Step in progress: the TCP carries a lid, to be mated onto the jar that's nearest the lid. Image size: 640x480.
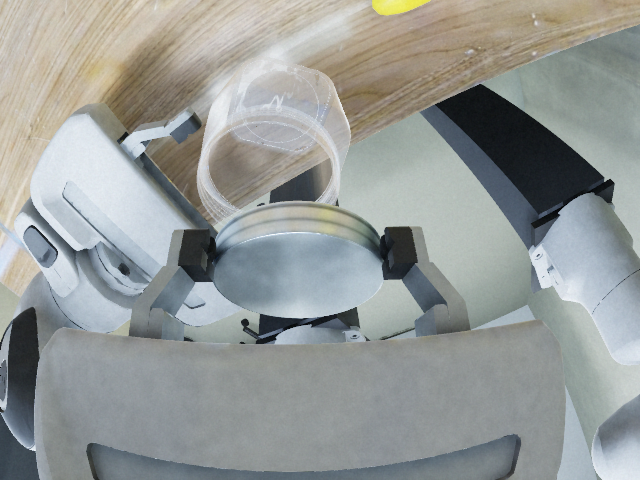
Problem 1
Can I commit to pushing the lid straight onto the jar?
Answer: No. Swing the lid's rear end 10° toward the viewer, pivoting on its leading end. Move the lid 17.2 mm to the left and 20.7 mm toward the viewer. Then slide it straight on.
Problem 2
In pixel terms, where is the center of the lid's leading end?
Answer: (298, 259)
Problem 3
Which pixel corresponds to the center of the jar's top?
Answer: (267, 188)
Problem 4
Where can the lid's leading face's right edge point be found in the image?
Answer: (379, 261)
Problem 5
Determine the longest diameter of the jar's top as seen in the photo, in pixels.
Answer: 143
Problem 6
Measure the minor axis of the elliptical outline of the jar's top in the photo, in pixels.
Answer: 119
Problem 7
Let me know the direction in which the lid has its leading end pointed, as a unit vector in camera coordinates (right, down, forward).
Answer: [-0.04, -0.80, 0.60]
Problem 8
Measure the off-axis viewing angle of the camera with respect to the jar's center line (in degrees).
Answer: 34
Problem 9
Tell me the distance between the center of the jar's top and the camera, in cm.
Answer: 16.1 cm
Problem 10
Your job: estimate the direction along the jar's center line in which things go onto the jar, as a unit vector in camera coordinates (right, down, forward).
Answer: [-0.06, -0.69, 0.72]
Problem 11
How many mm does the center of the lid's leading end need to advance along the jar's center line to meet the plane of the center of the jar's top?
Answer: 30.0 mm
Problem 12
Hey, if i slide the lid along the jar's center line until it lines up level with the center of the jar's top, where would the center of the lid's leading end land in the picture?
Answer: (297, 220)
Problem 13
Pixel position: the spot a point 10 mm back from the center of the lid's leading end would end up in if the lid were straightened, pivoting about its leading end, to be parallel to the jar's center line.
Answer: (298, 274)
